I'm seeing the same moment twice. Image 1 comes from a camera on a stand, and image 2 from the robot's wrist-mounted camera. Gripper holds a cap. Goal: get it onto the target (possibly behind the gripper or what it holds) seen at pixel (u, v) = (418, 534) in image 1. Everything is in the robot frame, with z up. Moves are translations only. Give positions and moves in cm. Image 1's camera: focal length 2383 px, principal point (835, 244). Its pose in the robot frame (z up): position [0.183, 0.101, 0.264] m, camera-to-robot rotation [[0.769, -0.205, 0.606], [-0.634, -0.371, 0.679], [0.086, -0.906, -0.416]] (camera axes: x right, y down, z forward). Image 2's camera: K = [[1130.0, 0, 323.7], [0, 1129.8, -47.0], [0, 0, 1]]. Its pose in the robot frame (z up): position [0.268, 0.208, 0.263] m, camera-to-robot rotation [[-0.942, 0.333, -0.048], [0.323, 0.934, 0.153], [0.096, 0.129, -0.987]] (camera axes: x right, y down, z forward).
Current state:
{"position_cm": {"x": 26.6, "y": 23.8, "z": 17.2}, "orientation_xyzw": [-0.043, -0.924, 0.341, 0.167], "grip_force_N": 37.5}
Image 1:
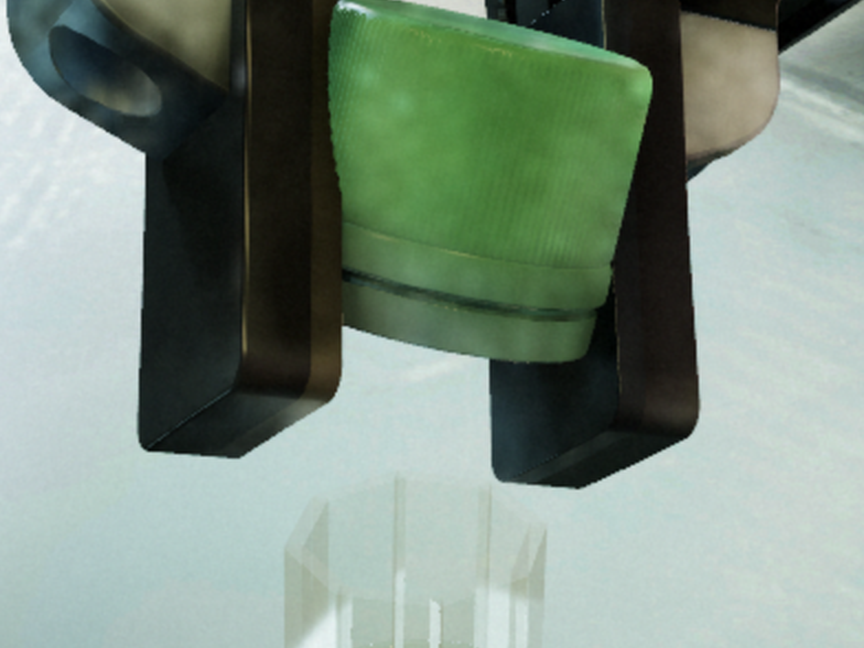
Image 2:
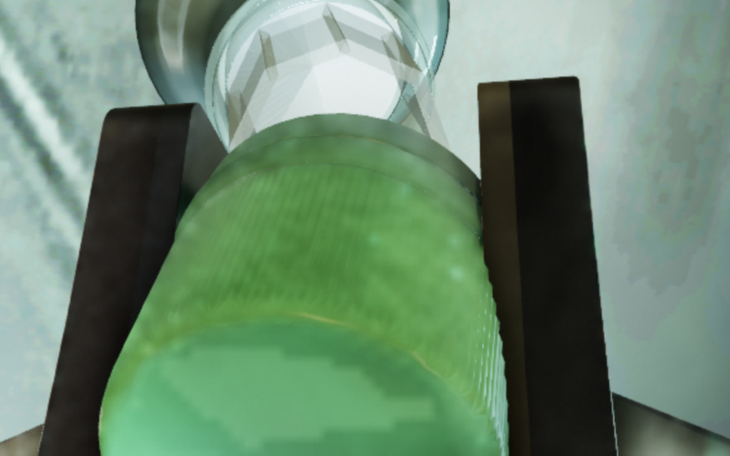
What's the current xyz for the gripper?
{"x": 26.6, "y": 23.8, "z": 17.2}
